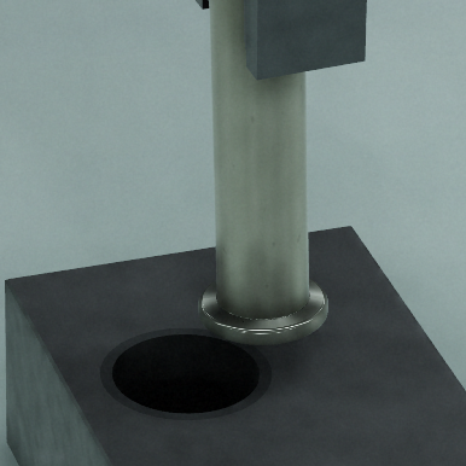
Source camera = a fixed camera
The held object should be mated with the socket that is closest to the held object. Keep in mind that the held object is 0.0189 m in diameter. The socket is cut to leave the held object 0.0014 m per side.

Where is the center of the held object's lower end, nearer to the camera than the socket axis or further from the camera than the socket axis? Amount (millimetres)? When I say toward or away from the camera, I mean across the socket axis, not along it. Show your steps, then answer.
Leading end at [263, 314], socket at [185, 373]
Gap along the axis ≈ 8.3 mm
Pushed straight in, it lands at [262, 362]
Its miss has a component of 12.3 px further from the camera
Scale that way ≈ 3.65 px/mm
Offset = 12.3 / 3.65 = 3.4 mm
Answer: further, 3.4 mm

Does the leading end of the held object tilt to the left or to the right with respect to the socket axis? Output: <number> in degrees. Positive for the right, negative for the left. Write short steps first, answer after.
Leading end at [263, 314]
30 mm back along its center line: [259, 131]
If it were straight, that would be at [268, 134]
The difference has a component of 8.5 px to the left
At about 7.04 px/mm, that's 8.5 / 7.04 = 1.2 mm
Its tail end leans asin(1.2 / 30) = 2° that way, so its leading end points to the right
Answer: 2
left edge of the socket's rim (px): [112, 371]
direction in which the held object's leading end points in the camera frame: [0.03, 0.85, 0.53]
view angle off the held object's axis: 60 degrees
